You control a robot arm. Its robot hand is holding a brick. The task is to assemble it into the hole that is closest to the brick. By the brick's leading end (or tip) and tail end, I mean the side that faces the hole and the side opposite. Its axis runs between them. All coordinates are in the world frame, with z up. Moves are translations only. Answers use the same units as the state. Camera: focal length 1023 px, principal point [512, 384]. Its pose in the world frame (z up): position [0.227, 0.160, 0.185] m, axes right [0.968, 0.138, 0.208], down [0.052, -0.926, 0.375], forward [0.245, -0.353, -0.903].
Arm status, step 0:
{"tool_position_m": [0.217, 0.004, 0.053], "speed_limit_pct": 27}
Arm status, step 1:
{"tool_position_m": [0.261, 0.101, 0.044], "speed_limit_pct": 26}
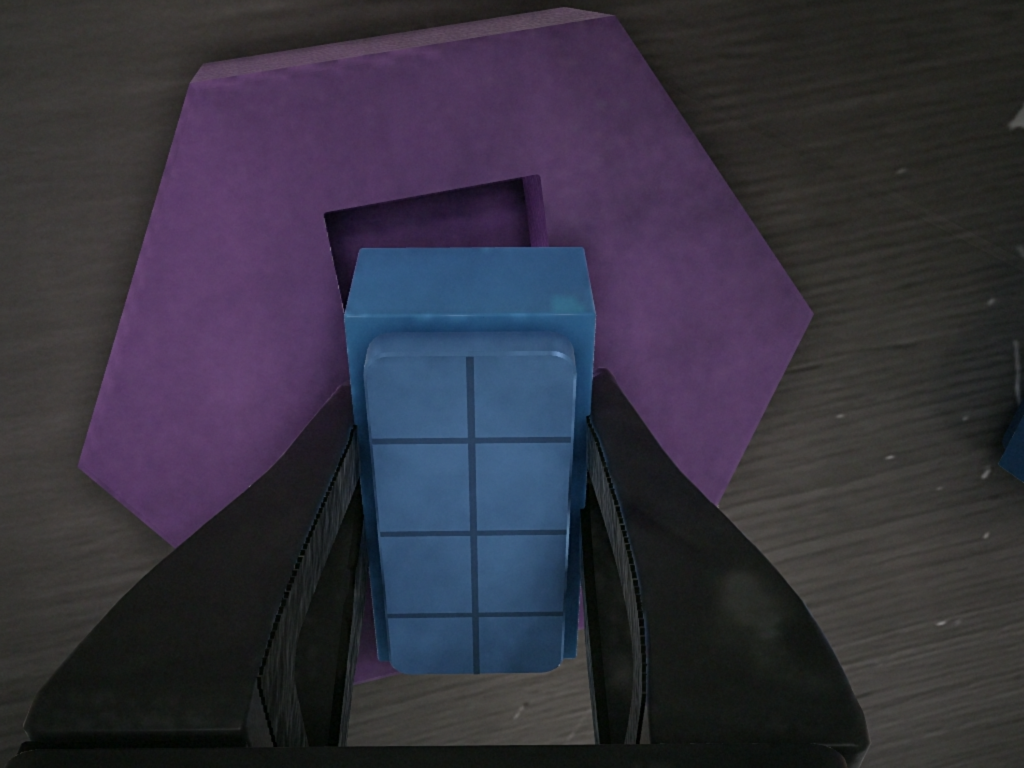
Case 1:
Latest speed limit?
26%

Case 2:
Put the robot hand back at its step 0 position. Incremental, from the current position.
[-0.044, -0.097, 0.009]

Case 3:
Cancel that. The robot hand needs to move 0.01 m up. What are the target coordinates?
[0.261, 0.101, 0.054]
